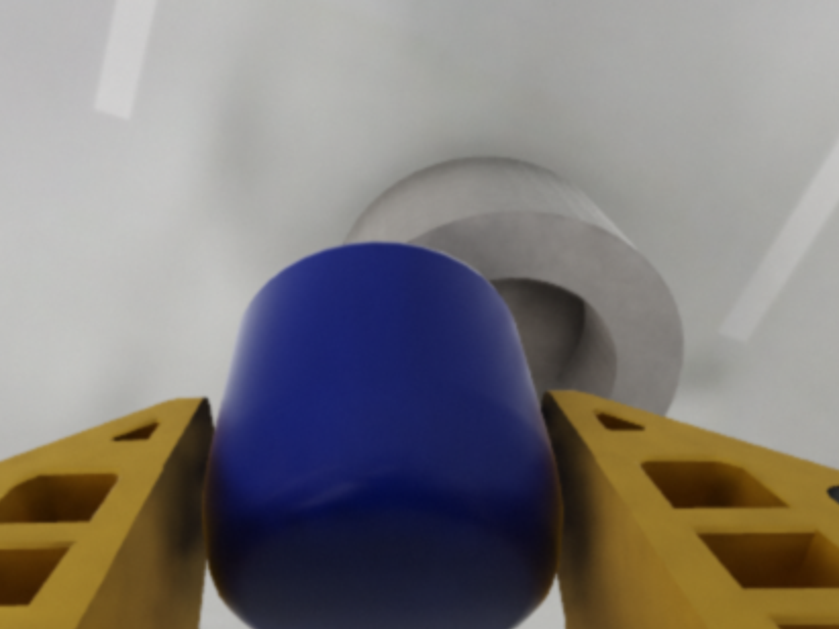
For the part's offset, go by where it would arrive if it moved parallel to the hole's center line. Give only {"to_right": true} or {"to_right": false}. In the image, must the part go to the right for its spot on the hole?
{"to_right": true}
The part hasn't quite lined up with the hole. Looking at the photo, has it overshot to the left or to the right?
It has overshot to the left.
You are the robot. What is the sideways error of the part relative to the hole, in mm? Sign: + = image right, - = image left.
-21 mm
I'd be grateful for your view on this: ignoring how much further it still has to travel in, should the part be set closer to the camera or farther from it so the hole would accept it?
farther
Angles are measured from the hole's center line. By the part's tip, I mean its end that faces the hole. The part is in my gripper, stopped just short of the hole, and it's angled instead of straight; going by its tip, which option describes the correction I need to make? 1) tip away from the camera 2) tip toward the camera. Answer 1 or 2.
1
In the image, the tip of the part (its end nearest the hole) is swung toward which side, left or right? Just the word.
right
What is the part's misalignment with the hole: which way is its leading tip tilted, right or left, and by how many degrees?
Right, 3 degrees
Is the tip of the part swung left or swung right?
It's swung right.
